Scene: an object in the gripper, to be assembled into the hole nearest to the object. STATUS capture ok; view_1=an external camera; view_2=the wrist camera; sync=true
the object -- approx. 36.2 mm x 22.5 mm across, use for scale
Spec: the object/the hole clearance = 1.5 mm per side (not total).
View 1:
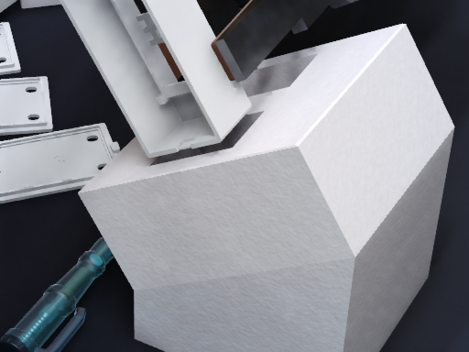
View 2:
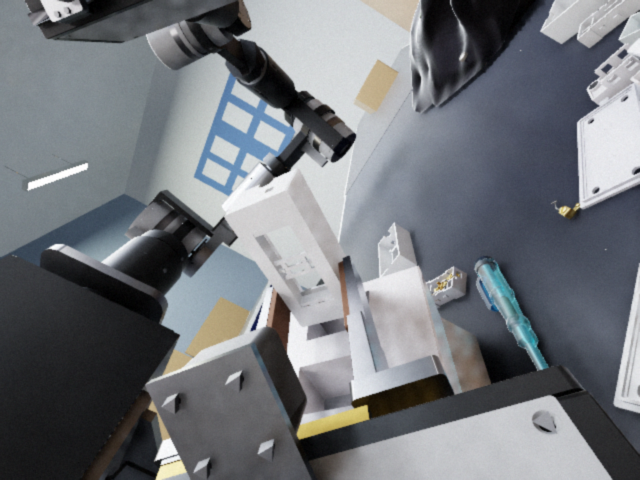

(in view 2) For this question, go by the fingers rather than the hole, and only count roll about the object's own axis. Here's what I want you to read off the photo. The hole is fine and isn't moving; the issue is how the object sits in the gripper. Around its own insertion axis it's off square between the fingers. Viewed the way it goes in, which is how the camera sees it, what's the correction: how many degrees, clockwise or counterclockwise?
9 degrees counterclockwise

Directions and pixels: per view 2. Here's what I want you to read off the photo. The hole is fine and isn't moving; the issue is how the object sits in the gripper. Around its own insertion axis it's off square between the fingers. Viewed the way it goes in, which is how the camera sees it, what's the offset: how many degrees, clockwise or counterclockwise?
9 degrees clockwise

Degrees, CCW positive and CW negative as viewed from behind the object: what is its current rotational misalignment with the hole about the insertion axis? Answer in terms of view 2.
-2°

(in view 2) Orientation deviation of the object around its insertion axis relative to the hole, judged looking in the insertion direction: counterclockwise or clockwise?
clockwise

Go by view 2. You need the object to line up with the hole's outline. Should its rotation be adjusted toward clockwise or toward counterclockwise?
It should be adjusted toward counterclockwise.

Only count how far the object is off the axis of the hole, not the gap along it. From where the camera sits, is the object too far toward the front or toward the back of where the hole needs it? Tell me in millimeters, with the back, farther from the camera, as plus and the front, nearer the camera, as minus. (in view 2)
+4.6 mm

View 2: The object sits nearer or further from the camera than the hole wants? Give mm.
Further, 4.6 mm.

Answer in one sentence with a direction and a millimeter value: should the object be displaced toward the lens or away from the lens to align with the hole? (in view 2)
It should be displaced 4.6 mm toward the lens.
